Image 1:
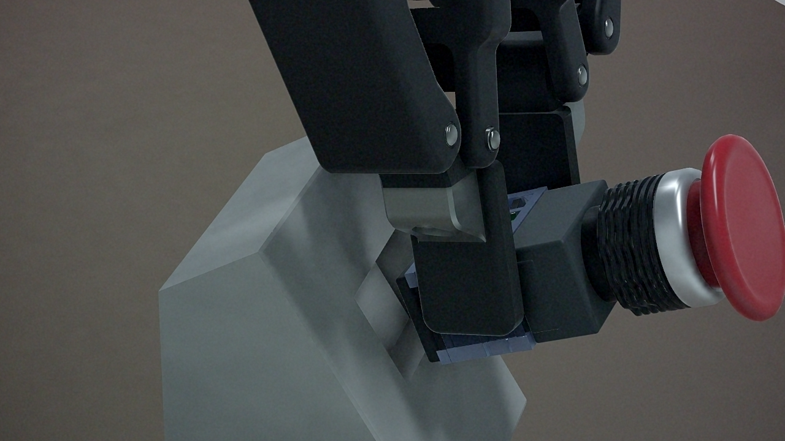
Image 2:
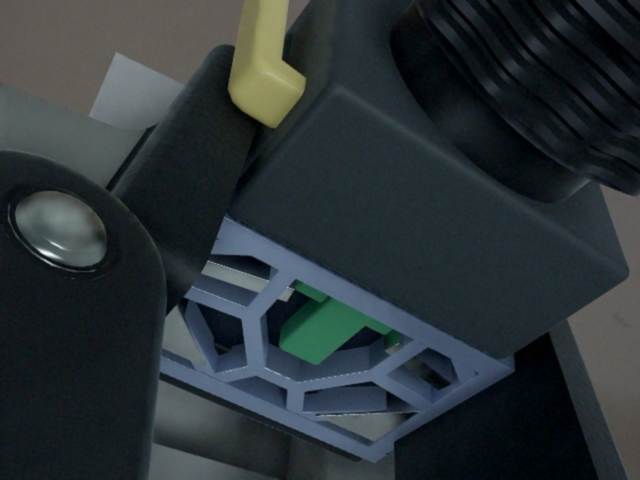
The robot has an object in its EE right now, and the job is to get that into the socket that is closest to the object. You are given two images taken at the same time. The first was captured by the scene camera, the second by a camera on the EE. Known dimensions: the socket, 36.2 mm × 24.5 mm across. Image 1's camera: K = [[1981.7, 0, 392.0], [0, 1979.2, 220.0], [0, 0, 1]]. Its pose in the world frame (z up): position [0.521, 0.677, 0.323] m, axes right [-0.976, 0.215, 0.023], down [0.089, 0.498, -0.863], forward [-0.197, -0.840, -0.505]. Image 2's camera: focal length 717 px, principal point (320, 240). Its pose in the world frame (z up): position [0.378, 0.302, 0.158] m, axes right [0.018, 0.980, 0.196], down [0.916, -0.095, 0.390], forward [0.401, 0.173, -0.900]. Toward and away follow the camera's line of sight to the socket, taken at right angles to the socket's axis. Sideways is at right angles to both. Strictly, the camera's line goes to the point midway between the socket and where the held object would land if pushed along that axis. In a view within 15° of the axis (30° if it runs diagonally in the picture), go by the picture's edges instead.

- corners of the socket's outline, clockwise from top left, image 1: (400, 219), (450, 303), (407, 385), (353, 297)
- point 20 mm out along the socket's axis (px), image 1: (477, 273)

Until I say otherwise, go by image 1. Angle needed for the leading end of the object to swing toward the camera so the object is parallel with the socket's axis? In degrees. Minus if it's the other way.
1

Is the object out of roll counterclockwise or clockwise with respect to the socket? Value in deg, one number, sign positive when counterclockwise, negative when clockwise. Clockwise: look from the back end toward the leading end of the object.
-3

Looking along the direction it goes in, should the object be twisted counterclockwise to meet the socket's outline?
Yes.
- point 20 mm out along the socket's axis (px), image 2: (285, 297)
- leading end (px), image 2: (244, 336)
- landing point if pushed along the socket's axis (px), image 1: (403, 298)
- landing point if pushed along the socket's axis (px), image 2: (212, 367)
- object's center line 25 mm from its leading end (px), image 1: (536, 267)
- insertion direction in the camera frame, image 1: [-0.82, 0.32, 0.47]
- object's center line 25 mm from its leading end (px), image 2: (371, 214)

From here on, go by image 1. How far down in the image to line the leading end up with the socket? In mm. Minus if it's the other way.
0

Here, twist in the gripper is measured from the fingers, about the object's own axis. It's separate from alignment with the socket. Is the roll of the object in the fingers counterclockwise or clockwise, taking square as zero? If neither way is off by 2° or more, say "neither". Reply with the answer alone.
counterclockwise

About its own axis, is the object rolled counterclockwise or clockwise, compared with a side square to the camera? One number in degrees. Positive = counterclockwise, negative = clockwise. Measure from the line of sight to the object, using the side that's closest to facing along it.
23
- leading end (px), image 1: (439, 285)

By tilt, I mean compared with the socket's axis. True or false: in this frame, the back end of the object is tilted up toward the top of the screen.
False

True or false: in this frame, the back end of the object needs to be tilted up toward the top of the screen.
True
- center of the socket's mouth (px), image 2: (214, 365)
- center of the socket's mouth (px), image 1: (404, 300)
